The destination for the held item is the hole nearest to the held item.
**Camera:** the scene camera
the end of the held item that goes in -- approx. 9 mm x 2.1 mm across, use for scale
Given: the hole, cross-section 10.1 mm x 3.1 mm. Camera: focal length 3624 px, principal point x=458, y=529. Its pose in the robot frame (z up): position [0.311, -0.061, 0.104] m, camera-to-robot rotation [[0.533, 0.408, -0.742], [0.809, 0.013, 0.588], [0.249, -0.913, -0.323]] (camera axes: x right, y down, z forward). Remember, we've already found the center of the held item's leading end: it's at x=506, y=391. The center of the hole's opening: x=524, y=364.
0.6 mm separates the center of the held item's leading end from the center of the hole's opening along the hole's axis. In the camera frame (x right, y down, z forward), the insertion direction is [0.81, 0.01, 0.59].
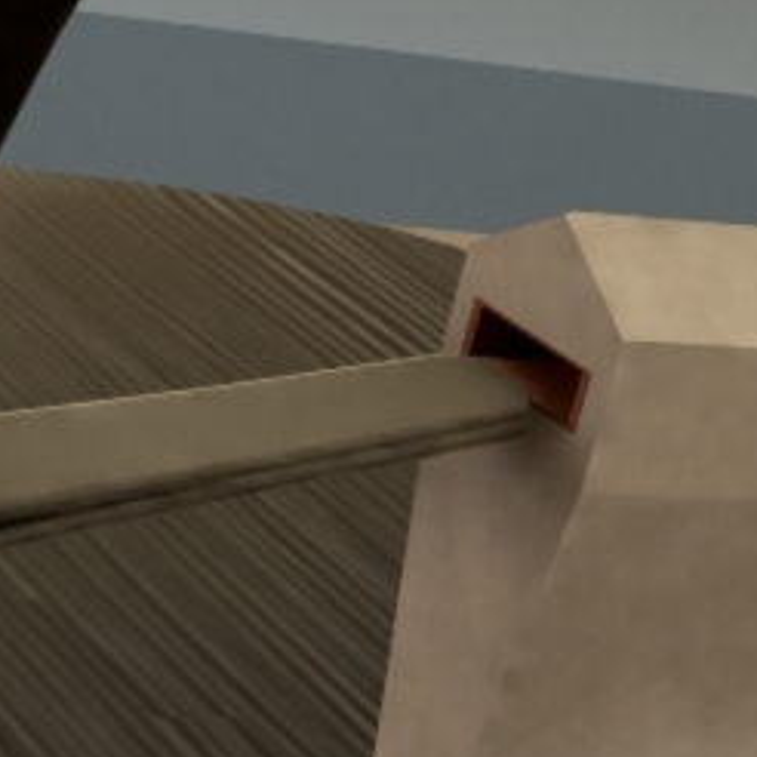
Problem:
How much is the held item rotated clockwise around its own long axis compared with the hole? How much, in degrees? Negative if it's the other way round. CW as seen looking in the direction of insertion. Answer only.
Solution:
+1

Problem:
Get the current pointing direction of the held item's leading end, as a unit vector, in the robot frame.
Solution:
[-0.06, 0.98, 0.16]

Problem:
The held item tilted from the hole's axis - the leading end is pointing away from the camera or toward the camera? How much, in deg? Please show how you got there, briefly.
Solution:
If it were straight, the held item would be seen about 53° from end-on
It's seen about 54° from end-on
Its back end leans 54 - 53 = 1° away from the camera, so its leading end points toward the camera
Answer: Toward, 1°

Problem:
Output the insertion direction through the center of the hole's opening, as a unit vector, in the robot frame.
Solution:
[0.00, 1.00, 0.00]

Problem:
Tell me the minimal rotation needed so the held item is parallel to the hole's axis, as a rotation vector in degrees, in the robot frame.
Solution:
[-9, 0, -3]

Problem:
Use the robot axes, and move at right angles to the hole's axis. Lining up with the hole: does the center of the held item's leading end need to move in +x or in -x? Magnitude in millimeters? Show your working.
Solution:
Move down in the image ≈ -1.6 mm, along [0.35, 0.00, -0.94]
Move away from the camera ≈ -0.6 mm, along [-0.94, 0.00, -0.35]
x: -1.6 × 0.35 + -0.6 × -0.94 = 0.0 mm
Answer: 0.0 mm

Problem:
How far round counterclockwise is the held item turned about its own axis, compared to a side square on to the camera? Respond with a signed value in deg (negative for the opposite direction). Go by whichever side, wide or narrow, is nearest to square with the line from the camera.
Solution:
-29

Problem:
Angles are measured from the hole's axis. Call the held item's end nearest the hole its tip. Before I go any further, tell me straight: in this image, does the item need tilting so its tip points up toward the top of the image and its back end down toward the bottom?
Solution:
No

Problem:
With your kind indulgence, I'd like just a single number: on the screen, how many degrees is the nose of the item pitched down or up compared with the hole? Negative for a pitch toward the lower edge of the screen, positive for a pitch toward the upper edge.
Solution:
+10°

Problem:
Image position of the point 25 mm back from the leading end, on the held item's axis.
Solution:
x=118, y=458

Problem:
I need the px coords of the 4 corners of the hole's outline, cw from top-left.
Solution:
x=482, y=305, x=582, y=371, x=567, y=425, x=468, y=356

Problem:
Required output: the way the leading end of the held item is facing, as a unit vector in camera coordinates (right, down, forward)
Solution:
[0.81, -0.16, 0.57]

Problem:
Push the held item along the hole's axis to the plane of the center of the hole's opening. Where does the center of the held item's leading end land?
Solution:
x=515, y=391

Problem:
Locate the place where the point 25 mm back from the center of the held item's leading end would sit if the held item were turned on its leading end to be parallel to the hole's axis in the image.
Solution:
x=116, y=374

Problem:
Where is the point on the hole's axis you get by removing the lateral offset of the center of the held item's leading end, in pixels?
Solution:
x=514, y=363

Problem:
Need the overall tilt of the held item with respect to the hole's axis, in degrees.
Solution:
10°
